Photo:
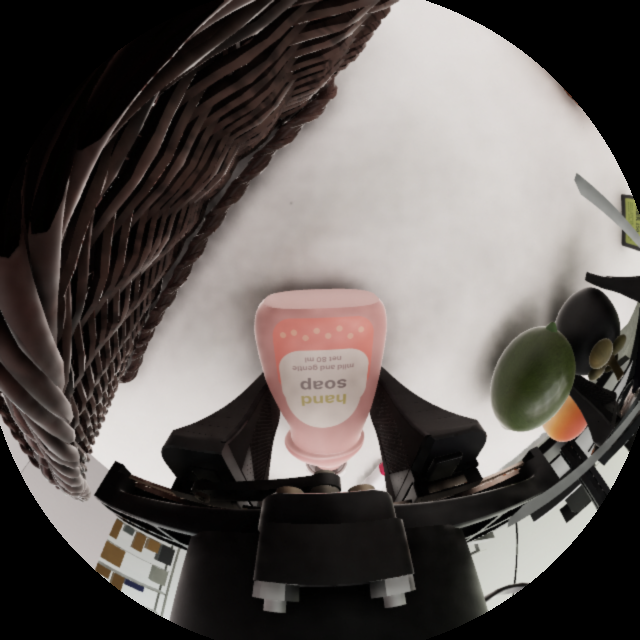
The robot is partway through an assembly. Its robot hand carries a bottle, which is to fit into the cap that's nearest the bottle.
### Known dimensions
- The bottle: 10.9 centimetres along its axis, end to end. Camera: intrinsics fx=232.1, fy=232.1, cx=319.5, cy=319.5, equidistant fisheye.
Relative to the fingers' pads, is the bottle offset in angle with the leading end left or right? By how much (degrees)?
left, 1°
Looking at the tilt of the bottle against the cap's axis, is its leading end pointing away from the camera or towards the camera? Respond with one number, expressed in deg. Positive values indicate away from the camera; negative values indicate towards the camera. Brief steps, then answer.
If it were straight, the bottle would be seen about 34° from end-on
It's seen about 33° from end-on
Its rear end leans 34 - 33 = 1° towards the camera, so its leading end points away from the camera
=> 1
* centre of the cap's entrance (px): (326, 460)
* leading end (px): (328, 458)
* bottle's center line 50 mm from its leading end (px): (329, 407)
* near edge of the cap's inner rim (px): (326, 474)
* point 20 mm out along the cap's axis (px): (326, 442)
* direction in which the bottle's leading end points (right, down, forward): [0.02, 0.92, 0.38]
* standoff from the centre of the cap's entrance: 3.4 mm
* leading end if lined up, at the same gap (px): (326, 457)
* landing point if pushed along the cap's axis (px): (328, 461)
